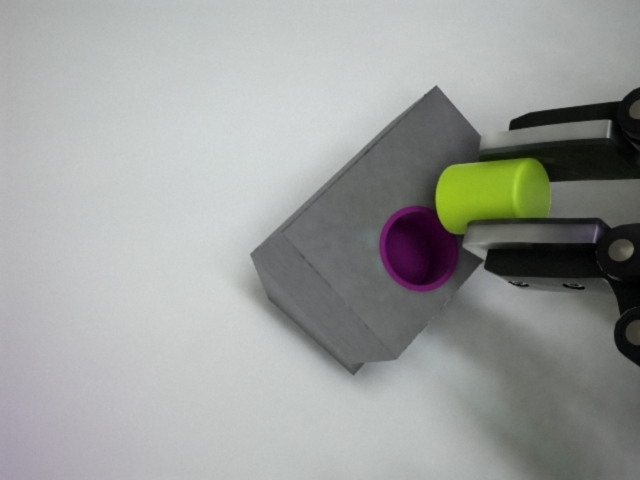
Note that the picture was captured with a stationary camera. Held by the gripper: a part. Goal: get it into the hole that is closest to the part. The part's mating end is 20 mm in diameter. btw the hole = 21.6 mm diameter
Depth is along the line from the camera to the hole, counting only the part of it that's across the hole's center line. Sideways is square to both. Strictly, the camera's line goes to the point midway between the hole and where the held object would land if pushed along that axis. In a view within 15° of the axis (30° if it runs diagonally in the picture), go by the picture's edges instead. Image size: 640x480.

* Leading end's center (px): [455, 199]
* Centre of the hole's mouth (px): [419, 248]
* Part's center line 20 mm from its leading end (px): [519, 197]
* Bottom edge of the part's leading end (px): [460, 233]
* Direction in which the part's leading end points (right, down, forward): [-0.72, -0.01, 0.70]
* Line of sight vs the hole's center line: 28.8°
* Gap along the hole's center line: 7.9 mm
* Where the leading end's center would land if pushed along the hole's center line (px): [441, 206]
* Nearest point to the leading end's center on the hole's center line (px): [432, 243]
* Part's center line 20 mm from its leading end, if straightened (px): [494, 180]
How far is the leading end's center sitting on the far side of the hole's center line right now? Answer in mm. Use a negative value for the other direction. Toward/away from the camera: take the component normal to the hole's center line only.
12.3
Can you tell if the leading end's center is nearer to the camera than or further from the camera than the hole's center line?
Further
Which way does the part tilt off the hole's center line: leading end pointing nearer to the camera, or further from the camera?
Nearer
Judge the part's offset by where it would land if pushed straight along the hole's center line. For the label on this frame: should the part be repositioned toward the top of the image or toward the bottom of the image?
Bottom
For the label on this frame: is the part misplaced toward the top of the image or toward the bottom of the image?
Top
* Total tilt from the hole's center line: 28.5°
